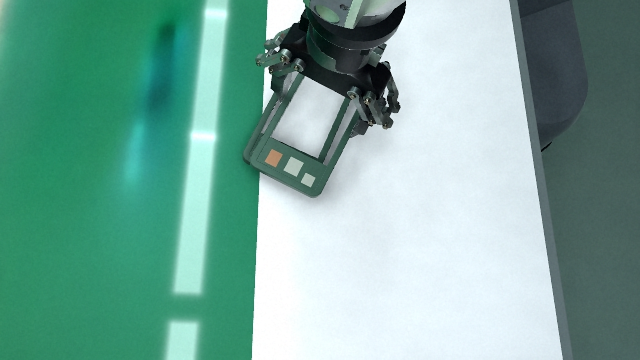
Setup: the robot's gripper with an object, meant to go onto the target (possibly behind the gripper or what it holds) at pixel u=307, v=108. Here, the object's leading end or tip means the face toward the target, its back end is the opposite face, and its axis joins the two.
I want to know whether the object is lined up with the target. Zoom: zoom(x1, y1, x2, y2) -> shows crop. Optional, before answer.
zoom(170, 0, 450, 280)
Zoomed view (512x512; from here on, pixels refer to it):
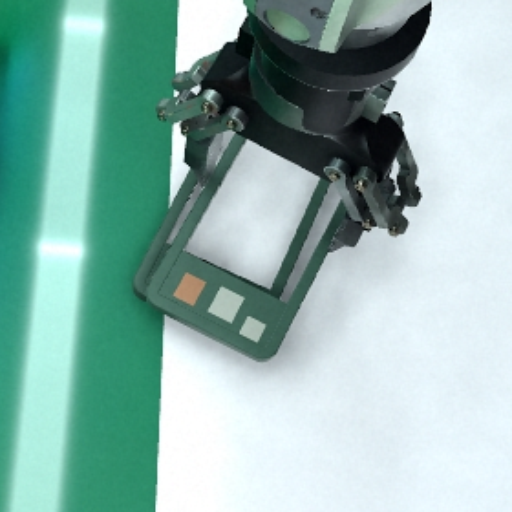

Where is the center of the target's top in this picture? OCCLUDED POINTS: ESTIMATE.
(251, 197)

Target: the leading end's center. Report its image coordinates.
(272, 209)

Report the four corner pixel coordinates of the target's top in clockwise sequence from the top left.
(243, 64), (360, 118), (259, 347), (127, 287)

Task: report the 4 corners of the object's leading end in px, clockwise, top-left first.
(275, 65), (393, 124), (269, 368), (140, 302)

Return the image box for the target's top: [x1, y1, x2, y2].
[127, 64, 360, 347]

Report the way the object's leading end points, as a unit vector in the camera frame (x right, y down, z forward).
[-0.13, 0.29, 0.95]

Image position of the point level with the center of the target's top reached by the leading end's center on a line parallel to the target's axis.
(268, 219)

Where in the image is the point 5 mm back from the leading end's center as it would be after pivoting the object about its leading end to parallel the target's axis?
(274, 205)

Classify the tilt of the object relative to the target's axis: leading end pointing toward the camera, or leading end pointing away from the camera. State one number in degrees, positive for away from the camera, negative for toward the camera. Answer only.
+6.8

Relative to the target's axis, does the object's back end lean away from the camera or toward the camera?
Toward

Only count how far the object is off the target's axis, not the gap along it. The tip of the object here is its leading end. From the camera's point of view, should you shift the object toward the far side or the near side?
The far side

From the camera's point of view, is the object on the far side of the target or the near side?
The near side

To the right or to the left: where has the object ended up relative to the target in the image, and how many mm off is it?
To the right, 14 mm

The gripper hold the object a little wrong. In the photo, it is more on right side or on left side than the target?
Right side

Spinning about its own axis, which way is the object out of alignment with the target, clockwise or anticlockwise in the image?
It's out clockwise.

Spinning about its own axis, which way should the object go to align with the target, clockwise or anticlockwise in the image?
It should go anticlockwise.
